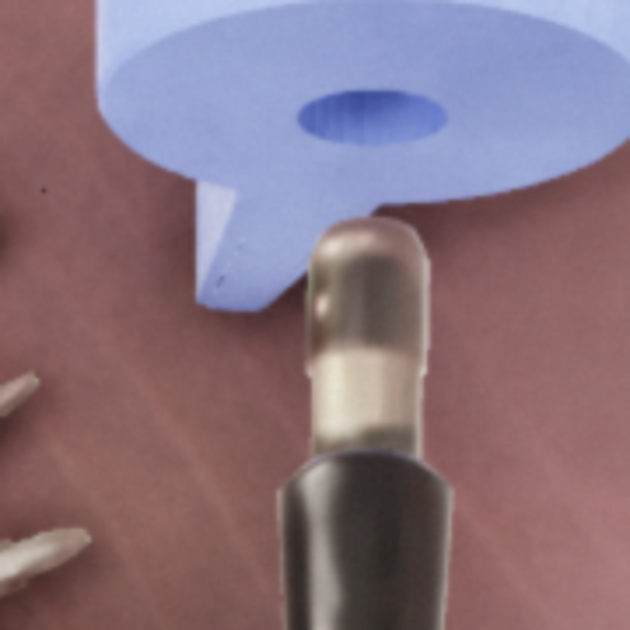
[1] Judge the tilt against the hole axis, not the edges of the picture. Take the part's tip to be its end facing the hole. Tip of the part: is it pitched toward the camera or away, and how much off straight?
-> Away, 10°
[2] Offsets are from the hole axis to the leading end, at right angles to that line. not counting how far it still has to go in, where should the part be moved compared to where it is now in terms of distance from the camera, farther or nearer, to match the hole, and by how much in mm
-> farther, 4 mm
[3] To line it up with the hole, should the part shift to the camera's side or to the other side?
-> the other side
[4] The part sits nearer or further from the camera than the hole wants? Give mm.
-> Nearer, 4 mm.
